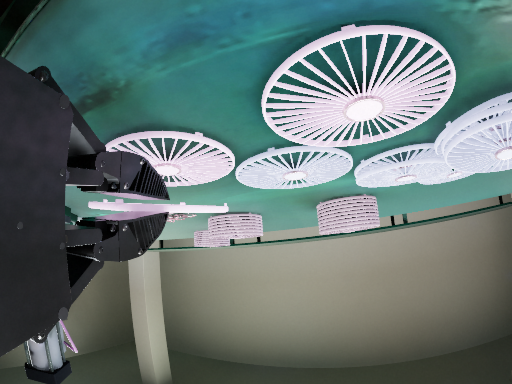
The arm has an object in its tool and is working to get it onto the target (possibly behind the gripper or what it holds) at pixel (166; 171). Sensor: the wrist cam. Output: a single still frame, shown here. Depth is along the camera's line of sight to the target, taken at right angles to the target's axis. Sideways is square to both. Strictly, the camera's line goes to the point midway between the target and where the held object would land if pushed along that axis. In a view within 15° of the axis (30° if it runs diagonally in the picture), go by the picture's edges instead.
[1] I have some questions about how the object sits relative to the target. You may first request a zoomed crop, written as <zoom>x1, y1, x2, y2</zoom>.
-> <zoom>60, 100, 260, 300</zoom>
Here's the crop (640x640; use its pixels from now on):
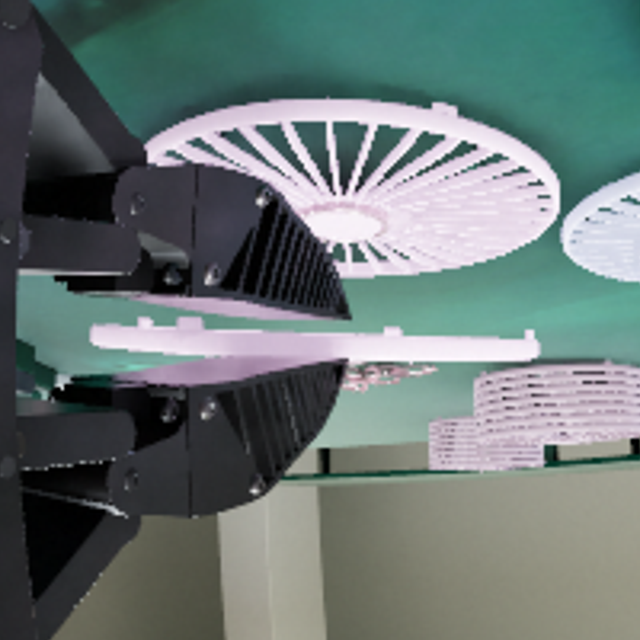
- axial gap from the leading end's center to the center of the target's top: 30.6 mm
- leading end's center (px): [315, 324]
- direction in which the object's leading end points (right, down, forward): [0.02, -1.00, 0.06]
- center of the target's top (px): [340, 228]
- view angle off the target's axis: 71 deg

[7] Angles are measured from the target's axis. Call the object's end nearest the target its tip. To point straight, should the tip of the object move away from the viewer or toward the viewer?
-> away

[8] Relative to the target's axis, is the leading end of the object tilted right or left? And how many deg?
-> right, 1 deg

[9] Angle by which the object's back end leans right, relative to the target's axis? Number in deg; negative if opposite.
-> -1
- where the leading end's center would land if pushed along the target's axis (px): [318, 231]

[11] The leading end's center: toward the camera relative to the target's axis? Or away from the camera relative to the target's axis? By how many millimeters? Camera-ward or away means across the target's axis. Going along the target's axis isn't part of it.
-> Can't tell exactly from this view: probably between 7.0 mm toward and 7.0 mm away. A closer look or another angle would help.
